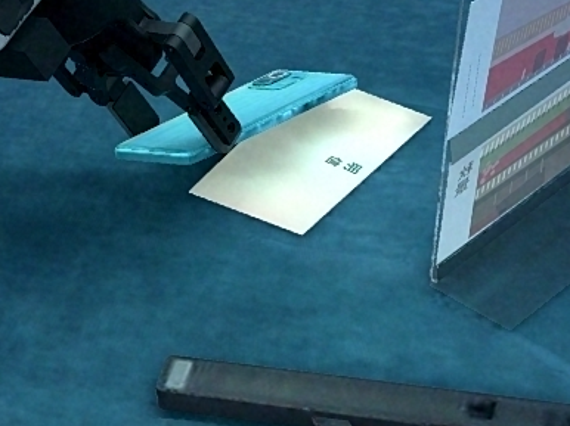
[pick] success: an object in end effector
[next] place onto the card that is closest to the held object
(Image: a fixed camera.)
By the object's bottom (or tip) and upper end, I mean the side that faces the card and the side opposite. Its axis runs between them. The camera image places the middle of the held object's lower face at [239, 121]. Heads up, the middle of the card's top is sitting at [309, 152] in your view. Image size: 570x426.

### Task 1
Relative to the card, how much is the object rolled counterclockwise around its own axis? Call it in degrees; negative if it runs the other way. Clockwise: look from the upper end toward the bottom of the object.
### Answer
-4

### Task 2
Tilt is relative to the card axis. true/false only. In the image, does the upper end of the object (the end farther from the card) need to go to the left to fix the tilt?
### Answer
false

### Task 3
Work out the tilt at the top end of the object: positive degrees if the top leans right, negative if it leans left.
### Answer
-5°

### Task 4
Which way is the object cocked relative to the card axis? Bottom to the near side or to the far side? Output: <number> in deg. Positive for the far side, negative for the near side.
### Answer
-21

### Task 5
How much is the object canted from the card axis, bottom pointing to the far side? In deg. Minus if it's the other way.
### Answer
-21

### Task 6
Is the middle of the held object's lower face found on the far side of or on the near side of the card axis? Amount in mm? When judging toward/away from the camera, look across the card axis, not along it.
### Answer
1.9 mm to the far side

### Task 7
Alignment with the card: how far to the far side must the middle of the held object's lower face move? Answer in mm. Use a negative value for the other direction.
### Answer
-1.9

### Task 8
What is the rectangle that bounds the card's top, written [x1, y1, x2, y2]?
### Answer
[181, 72, 433, 239]

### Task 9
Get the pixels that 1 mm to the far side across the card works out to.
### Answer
1.0

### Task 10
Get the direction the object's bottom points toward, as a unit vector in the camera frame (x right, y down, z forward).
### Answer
[0.18, 0.92, 0.35]

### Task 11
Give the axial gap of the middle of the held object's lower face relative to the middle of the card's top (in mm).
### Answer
27.0

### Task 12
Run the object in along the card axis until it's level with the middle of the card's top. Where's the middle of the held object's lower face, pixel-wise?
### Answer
[242, 155]

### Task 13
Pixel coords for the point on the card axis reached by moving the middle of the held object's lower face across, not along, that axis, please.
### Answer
[306, 118]
